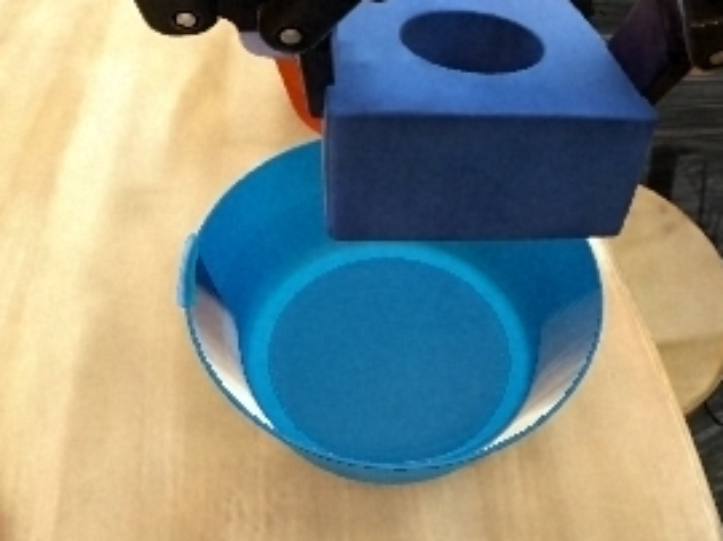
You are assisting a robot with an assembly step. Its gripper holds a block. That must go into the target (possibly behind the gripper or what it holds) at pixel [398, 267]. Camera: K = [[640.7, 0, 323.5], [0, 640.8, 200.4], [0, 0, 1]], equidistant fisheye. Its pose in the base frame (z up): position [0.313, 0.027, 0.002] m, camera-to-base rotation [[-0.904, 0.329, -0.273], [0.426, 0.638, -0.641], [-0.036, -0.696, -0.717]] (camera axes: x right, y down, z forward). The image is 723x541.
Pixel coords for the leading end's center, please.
(455, 153)
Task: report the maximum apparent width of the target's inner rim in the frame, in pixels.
405 px
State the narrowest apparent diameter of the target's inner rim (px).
325 px
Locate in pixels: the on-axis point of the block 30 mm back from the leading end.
(467, 60)
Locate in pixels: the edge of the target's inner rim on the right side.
(599, 290)
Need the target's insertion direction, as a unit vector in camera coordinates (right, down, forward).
[0.04, 0.70, 0.72]
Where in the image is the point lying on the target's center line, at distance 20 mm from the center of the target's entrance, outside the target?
(402, 218)
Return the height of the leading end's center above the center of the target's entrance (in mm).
19.2 mm
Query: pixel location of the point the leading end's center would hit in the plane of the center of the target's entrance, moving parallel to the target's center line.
(448, 200)
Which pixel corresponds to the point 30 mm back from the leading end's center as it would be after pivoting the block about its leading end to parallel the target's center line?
(466, 67)
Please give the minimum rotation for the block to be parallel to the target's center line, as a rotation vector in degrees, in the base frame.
[-5, 4, 0]
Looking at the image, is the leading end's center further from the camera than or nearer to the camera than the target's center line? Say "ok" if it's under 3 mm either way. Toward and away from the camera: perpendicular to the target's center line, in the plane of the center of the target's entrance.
further
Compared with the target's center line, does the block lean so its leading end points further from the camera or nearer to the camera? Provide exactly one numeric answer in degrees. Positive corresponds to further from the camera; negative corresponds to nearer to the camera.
-7
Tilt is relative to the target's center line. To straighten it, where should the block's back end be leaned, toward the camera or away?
It should be leaned toward the camera.
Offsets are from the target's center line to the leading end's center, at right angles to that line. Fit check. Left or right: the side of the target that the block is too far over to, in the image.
Right
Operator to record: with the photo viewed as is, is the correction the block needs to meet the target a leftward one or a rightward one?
Leftward
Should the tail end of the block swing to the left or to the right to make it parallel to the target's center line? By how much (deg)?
0°
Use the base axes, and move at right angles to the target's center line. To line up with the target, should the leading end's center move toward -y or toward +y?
+y
